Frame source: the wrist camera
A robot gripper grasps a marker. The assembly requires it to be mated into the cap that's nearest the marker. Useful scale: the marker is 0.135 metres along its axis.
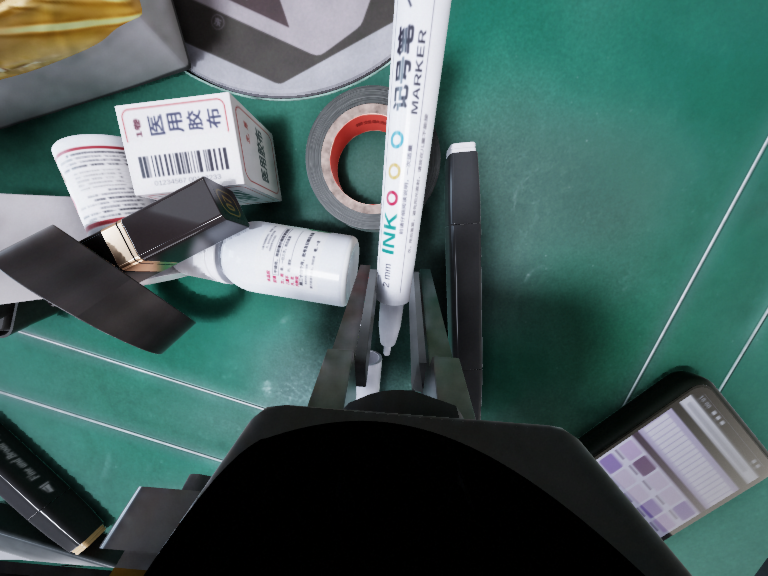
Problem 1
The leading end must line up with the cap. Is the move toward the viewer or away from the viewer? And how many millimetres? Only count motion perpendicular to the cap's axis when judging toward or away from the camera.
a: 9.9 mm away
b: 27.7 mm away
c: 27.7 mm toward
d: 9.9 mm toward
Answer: a
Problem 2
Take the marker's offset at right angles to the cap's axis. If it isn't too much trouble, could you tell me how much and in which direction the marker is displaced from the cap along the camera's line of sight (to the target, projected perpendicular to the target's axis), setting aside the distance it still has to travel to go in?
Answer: 9.9 mm toward the camera
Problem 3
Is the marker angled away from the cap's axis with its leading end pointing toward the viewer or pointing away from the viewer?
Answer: away
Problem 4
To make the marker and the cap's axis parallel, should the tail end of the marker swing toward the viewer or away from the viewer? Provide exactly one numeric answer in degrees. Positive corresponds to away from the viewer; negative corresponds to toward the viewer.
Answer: 9
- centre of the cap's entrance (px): (368, 357)
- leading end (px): (386, 355)
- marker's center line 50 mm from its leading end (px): (396, 258)
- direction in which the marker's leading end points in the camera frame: [-0.07, 0.89, 0.45]
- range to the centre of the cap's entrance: 13.5 cm
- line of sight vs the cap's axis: 56 deg
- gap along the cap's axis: 8.4 mm
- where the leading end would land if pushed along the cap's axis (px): (385, 369)
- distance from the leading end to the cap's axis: 13.4 mm
